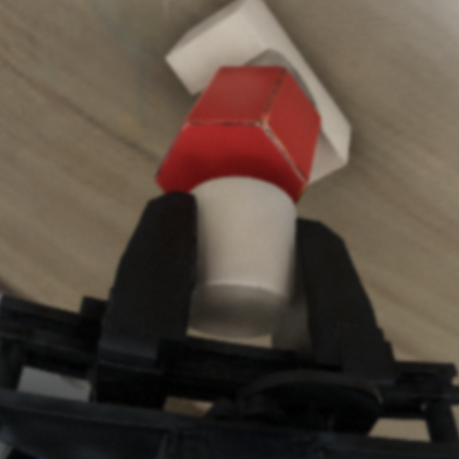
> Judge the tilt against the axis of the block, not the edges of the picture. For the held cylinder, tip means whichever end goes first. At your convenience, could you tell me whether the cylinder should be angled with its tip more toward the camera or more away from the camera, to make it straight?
Away
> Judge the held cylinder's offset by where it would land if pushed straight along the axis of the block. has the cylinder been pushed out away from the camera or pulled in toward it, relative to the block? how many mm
pushed out away from the camera, 2 mm
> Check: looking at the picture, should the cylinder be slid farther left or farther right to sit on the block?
Farther left
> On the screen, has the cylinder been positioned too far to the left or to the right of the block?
It has been positioned too far to the right.
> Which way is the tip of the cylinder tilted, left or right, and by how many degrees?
Left, 13.5 degrees
